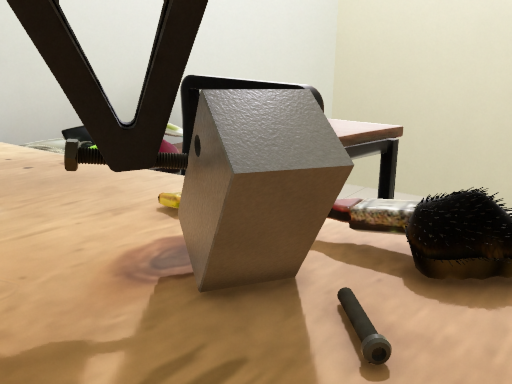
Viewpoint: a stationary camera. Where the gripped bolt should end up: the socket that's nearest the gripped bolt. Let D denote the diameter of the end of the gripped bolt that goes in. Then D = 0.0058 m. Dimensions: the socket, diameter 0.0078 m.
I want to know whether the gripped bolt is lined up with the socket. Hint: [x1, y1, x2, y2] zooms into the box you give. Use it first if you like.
[130, 110, 230, 210]
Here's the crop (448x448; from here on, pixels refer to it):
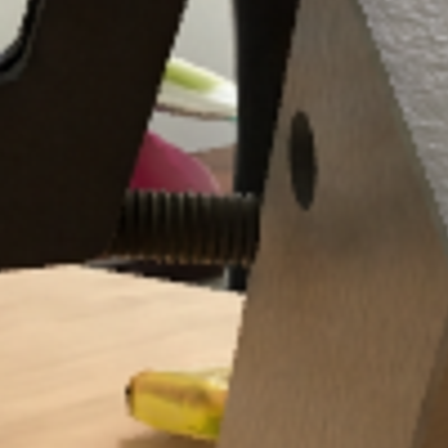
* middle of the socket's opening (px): [302, 160]
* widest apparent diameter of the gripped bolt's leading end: 72 px
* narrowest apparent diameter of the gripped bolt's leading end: 11 px
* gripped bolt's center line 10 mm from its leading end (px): [129, 224]
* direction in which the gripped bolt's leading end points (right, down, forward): [0.96, 0.04, 0.28]
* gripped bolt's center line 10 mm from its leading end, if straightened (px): [131, 238]
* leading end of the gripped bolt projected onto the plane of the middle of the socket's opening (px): [286, 229]
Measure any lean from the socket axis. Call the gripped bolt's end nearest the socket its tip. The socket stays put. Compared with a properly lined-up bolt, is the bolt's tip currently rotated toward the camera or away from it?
The tip is rotated 6° toward the camera.
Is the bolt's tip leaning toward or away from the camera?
It's leaning toward the camera.
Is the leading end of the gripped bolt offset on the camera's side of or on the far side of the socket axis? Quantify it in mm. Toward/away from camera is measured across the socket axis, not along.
far side, 6 mm
